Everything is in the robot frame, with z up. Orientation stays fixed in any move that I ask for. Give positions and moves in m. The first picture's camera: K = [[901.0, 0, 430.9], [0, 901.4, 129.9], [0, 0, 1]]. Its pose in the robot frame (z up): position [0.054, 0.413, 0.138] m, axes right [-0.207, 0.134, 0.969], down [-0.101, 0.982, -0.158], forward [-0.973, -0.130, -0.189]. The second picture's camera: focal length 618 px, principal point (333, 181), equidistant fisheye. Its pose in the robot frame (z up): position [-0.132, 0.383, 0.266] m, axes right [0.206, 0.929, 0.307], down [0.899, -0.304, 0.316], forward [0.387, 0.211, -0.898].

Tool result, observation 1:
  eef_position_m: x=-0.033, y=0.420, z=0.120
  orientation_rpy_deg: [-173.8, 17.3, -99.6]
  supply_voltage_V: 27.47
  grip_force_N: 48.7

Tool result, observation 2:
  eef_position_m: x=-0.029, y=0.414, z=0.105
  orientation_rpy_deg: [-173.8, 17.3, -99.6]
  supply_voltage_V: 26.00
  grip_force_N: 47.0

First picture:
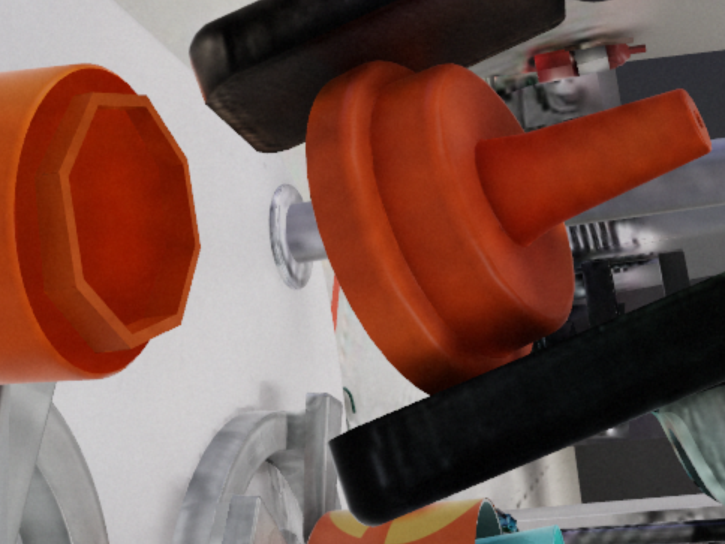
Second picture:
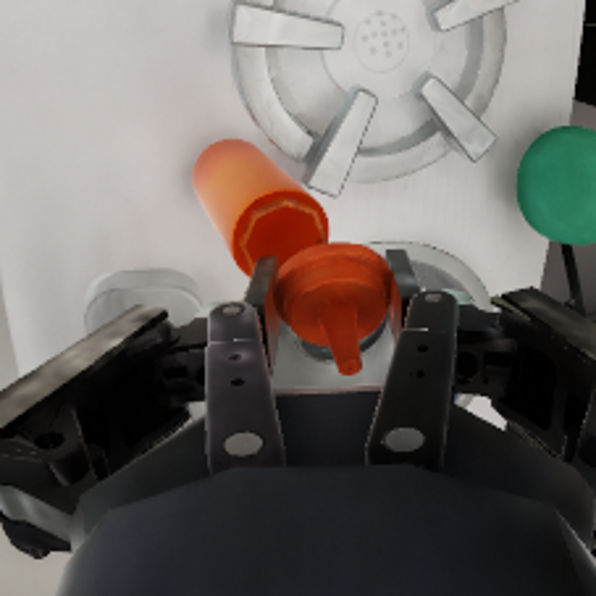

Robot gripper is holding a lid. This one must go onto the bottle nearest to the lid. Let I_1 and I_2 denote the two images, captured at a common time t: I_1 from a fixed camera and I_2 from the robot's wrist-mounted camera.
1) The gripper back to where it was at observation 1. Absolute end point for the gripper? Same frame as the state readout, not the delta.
x=-0.033, y=0.420, z=0.120
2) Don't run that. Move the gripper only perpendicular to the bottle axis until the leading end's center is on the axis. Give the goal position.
x=-0.031, y=0.408, z=0.105
